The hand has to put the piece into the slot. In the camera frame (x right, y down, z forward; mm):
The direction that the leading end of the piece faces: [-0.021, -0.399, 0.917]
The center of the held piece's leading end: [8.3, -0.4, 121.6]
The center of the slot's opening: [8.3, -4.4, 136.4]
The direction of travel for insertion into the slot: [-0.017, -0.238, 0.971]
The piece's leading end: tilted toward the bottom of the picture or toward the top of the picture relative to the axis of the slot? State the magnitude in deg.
10 deg up

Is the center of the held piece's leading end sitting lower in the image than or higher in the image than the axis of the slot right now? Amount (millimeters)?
0 mm

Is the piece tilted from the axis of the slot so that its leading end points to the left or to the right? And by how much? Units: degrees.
0 deg
